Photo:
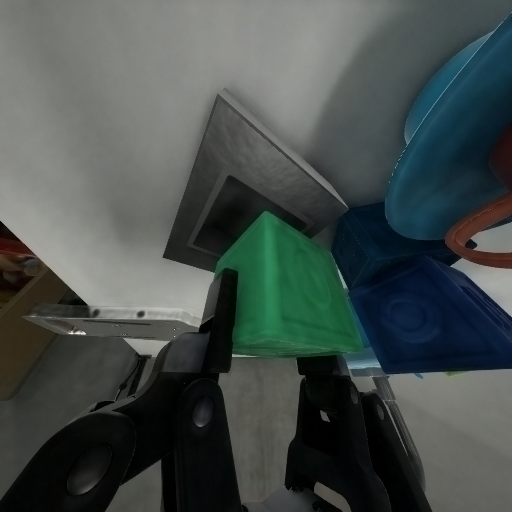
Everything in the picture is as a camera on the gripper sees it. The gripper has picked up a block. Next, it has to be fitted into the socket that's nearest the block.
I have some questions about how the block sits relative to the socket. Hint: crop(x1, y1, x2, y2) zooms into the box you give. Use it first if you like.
crop(160, 90, 430, 360)
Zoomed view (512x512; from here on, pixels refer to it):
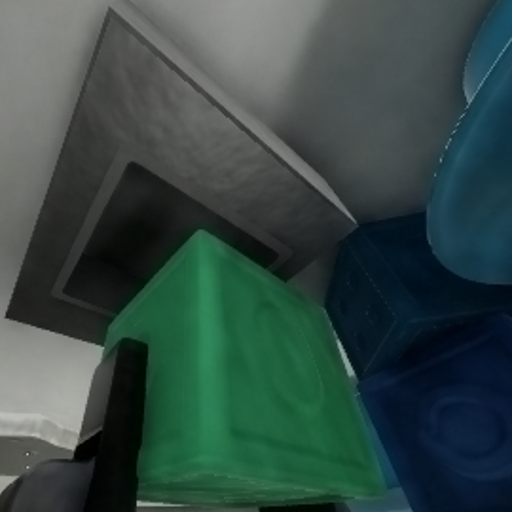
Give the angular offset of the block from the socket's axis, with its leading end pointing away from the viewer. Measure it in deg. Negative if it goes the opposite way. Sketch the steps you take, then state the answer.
If it were straight, the block would be seen about 52° from end-on
It's seen about 53° from end-on
Its back end leans 53 - 52 = 1° away from the viewer, so its leading end points toward the viewer
So: -1
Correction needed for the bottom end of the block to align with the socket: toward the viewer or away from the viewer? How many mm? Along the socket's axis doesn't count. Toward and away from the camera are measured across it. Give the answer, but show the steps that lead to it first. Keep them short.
Leading end at [211, 316], socket at [166, 275]
Gap along the axis ≈ 12.9 mm
Pushed straight in, it lands at [207, 289]
Its miss has a component of 17.6 px away from the viewer
Scale that way ≈ 1.96 px/mm
Offset = 17.6 / 1.96 = 9.0 mm
So: toward, 9.0 mm
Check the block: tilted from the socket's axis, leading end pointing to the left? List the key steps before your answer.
Leading end at [211, 316]
50 mm back along its center line: [219, 480]
If it were straight, that would be at [233, 479]
The difference has a component of 13.6 px to the left
At about 4.17 px/mm, that's 13.6 / 4.17 = 3.3 mm
Its back end leans asin(3.3 / 50) = 4° that way, so its leading end points to the right
So: no
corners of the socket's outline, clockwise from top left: [130, 157], [282, 255], [185, 338], [60, 293]
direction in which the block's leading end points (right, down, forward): [0.02, -0.79, 0.61]
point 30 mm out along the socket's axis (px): [166, 347]
